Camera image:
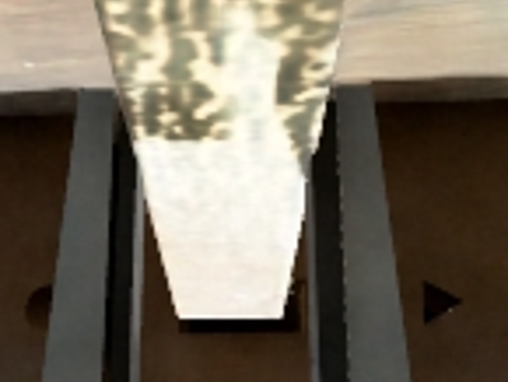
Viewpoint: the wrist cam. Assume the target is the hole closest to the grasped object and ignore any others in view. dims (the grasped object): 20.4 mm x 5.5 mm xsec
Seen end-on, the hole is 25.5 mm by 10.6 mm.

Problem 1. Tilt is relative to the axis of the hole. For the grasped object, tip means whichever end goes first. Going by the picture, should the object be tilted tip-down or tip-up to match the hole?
tip-up
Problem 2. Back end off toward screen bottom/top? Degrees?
Toward screen top, 6°
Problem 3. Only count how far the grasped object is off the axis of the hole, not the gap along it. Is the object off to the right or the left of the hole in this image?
The left
